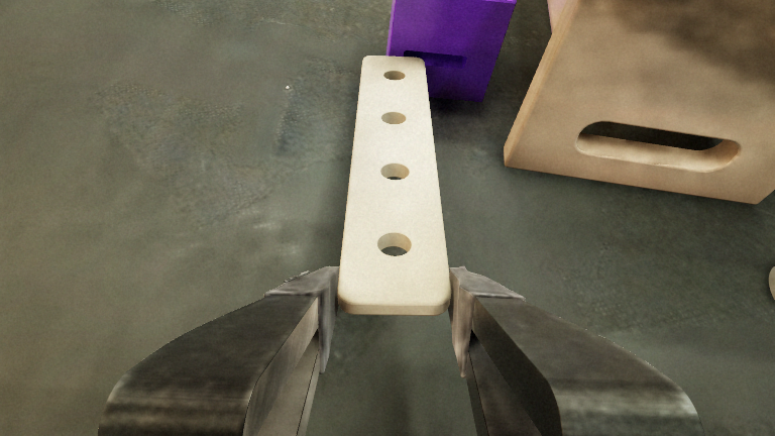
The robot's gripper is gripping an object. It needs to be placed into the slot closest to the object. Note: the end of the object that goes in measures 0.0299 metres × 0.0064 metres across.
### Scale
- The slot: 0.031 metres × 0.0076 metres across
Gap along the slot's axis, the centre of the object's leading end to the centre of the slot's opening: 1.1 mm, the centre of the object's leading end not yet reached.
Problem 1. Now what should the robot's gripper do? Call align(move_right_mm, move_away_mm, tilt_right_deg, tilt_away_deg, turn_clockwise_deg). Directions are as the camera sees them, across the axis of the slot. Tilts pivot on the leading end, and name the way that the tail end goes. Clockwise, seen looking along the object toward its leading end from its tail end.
align(20.4, 0.4, -2, 14, 4)

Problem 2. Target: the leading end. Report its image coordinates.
(392, 61)

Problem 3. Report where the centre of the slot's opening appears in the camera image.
(434, 59)

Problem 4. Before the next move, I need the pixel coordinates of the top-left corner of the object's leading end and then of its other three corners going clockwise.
(365, 54), (420, 56), (419, 68), (365, 66)

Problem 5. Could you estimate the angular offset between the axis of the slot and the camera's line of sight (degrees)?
38

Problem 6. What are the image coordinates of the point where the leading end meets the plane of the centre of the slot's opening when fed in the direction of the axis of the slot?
(392, 60)

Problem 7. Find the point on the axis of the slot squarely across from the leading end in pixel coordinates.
(434, 61)
